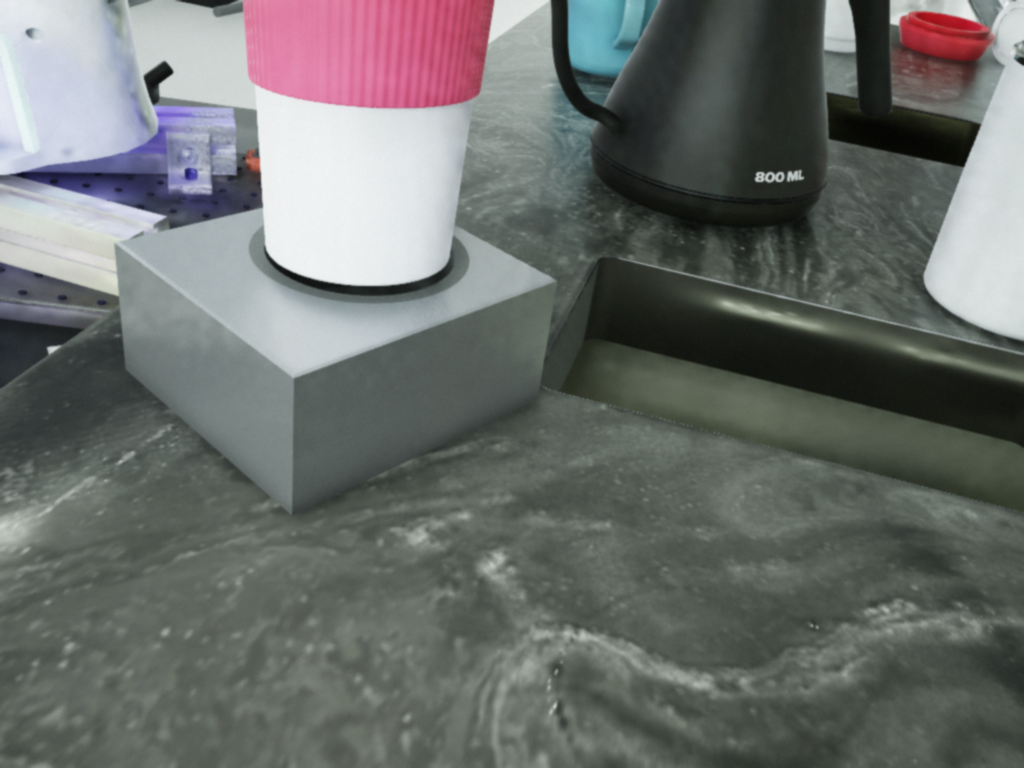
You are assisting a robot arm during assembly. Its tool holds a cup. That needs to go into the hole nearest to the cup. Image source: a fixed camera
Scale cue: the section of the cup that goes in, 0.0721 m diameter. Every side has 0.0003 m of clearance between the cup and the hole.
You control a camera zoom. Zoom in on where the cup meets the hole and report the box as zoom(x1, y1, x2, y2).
zoom(100, 0, 590, 490)
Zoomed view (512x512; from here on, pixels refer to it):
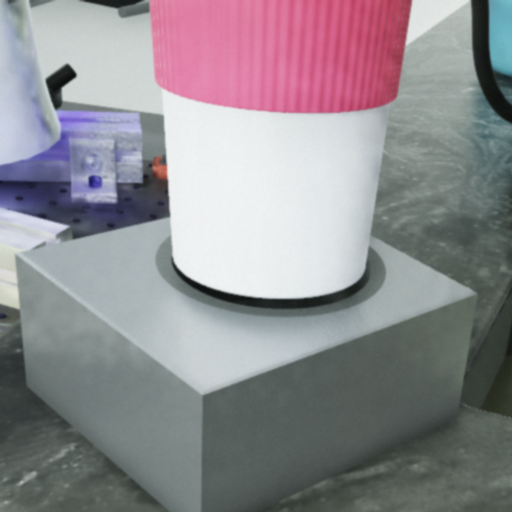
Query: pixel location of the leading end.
(270, 263)
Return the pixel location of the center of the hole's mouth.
(272, 261)
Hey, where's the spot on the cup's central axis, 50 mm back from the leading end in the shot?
(276, 124)
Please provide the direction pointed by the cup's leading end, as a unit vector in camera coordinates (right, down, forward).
[-0.11, 0.88, 0.46]
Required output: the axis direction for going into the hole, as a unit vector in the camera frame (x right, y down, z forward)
[-0.12, 0.84, 0.53]
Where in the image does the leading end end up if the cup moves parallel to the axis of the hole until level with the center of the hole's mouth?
(269, 273)
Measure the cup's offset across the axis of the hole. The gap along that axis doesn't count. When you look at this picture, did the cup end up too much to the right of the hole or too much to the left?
left
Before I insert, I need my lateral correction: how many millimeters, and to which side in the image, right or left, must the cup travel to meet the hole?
0.9 mm, right
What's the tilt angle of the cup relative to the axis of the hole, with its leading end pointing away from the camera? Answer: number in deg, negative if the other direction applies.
-5
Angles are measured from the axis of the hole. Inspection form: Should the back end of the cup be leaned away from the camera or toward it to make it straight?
The back end should be leaned 5° toward the camera.
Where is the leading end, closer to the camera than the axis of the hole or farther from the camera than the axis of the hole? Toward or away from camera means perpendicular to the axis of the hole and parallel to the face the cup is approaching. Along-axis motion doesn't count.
Closer
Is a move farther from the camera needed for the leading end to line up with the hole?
Yes
